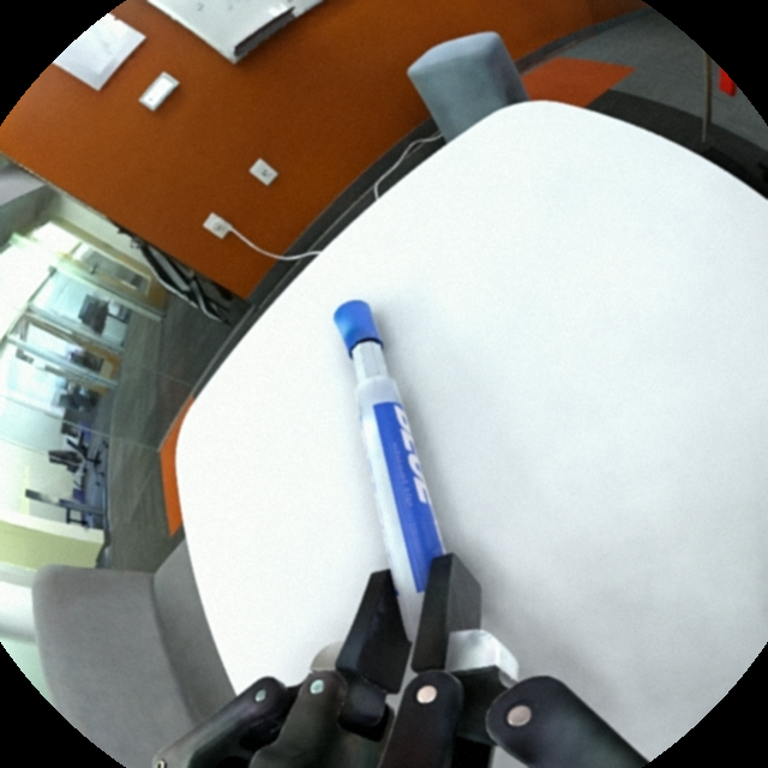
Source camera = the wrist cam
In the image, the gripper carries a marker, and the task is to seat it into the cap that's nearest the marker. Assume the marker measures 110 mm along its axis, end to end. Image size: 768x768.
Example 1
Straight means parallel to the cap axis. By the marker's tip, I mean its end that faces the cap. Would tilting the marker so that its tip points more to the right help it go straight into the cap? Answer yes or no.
no
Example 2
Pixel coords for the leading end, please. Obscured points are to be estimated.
(366, 351)
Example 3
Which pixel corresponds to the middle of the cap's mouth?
(366, 350)
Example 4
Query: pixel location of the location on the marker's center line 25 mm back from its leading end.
(378, 401)
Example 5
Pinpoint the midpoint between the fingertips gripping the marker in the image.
(427, 580)
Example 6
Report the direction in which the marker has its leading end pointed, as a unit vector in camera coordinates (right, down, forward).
[-0.21, -0.81, 0.54]
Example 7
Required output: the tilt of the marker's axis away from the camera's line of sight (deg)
51
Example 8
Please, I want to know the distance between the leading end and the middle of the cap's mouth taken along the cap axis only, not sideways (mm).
2.1
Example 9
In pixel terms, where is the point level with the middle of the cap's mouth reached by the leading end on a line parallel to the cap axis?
(365, 347)
